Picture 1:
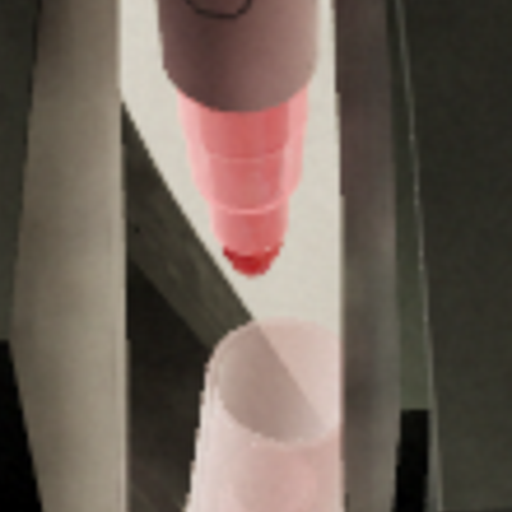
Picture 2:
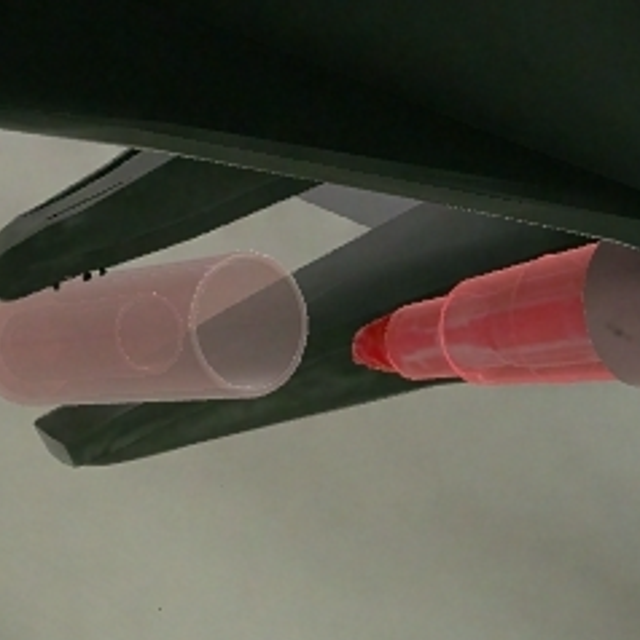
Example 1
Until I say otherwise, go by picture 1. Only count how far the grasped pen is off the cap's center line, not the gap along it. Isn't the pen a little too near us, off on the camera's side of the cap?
No
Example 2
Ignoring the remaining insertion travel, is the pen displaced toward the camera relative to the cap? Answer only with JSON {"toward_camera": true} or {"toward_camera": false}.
{"toward_camera": false}
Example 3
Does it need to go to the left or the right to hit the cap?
right
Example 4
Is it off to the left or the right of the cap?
left
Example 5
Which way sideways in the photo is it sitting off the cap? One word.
left
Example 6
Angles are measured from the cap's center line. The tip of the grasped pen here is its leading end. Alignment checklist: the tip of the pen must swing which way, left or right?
left
